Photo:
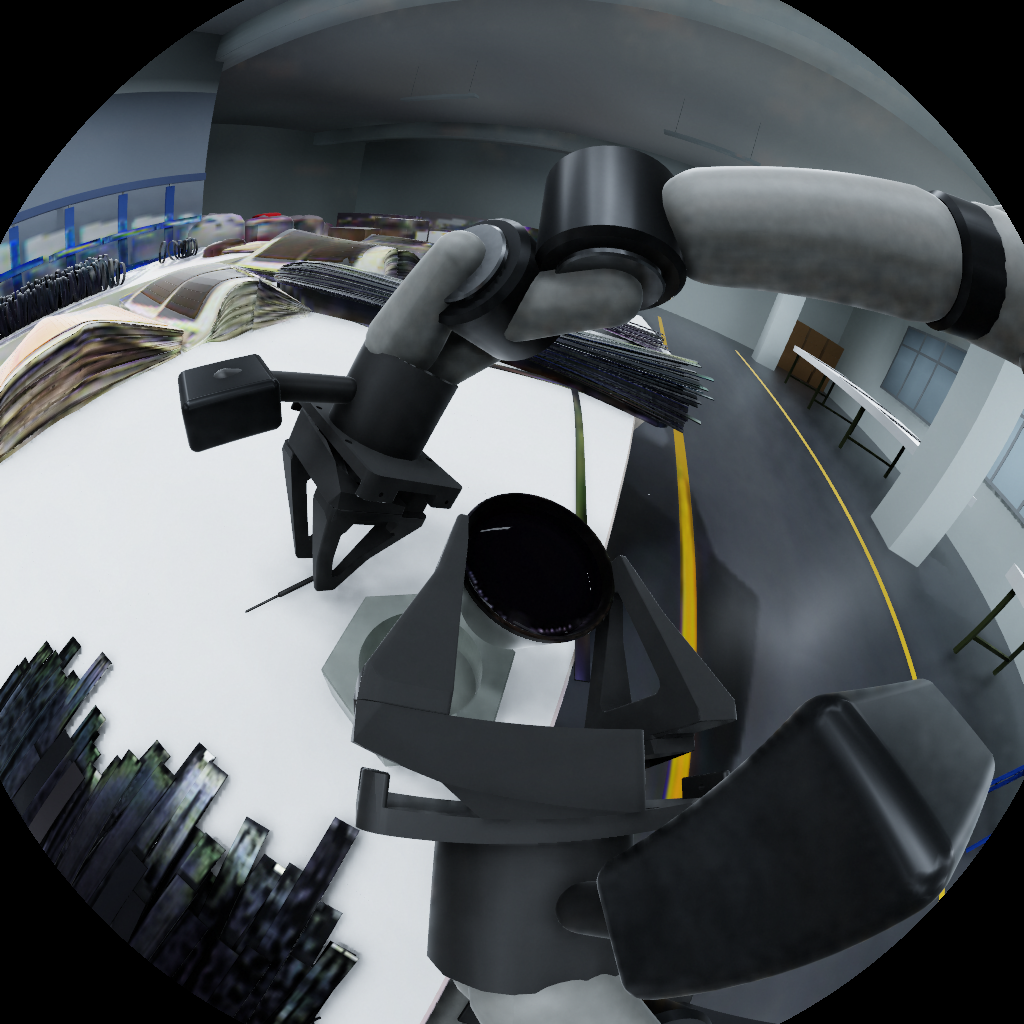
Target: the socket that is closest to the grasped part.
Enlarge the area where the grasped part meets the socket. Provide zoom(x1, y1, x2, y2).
zoom(220, 420, 630, 830)
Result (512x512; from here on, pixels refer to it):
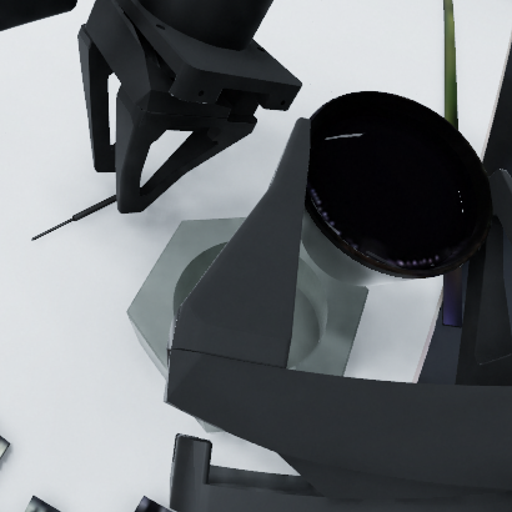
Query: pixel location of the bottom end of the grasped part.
[356, 231]
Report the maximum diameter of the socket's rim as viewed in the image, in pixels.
155
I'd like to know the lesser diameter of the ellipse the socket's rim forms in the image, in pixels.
136
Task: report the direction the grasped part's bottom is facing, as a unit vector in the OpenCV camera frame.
[-0.36, 0.61, 0.71]
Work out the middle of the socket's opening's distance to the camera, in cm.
20.4 cm
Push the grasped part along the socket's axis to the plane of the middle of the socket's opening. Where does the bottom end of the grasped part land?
[339, 279]
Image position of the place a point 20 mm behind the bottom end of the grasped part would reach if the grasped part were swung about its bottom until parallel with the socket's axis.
[367, 197]
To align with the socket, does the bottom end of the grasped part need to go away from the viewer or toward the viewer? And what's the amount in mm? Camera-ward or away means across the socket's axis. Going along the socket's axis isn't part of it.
20.4 mm toward
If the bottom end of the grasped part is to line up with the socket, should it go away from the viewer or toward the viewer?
Toward
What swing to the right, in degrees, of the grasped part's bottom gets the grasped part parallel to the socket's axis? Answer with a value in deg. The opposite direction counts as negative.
9.9
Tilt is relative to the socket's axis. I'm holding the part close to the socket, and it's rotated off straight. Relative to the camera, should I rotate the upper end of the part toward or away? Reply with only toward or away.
away
